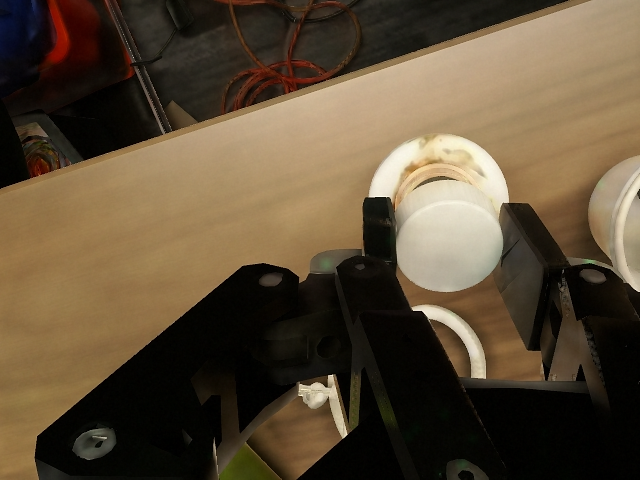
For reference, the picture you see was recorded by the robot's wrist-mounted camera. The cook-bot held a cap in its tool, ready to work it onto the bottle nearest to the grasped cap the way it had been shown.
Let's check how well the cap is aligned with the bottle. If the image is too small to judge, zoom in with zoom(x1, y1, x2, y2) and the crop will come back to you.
zoom(370, 150, 560, 340)
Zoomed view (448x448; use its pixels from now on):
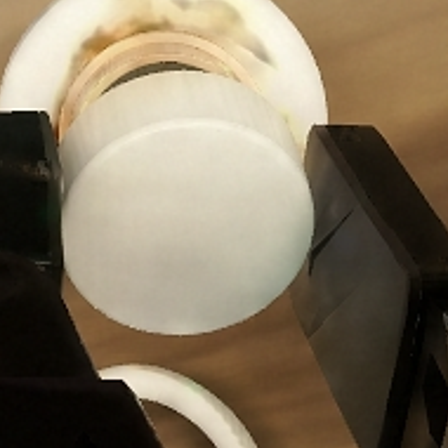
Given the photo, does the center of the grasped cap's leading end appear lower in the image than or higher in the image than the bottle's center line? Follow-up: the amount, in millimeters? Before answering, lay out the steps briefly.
Leading end at x=173, y=180, bottle at x=166, y=145
Gap along the axis ≈ 8.6 mm
Pushed straight on, it lands at x=170, y=170
Its miss has a component of 25.8 px down in the image
Scale that way ≈ 8.61 px/mm
Offset = 25.8 / 8.61 = 3.0 mm
So: lower, 3.0 mm
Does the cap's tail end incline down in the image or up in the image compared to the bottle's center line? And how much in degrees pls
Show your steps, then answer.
Leading end at x=173, y=180
10 mm back along its center line: x=184, y=227
If it were straight, that would be at x=177, y=193
The difference has a component of 35.3 px down in the image
At about 9.5 px/mm, that's 35.3 / 9.5 = 3.7 mm
Its tail end leans asin(3.7 / 10) = 22° that way, so its leading end points up in the image
So: down, 22 degrees
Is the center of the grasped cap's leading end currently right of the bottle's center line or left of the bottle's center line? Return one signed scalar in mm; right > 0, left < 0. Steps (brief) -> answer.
Leading end at x=173, y=180, bottle at x=166, y=145
Gap along the axis ≈ 8.6 mm
Pushed straight on, it lands at x=170, y=170
Its miss has a component of 4.5 px right
Scale that way ≈ 8.8 px/mm
Offset = 4.5 / 8.8 = 0.5 mm
So: 0.5
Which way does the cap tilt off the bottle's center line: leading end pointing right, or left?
left
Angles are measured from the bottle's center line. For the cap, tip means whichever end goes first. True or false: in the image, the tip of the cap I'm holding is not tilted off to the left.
False
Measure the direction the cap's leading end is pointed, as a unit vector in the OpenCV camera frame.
[0.05, -0.51, 0.86]
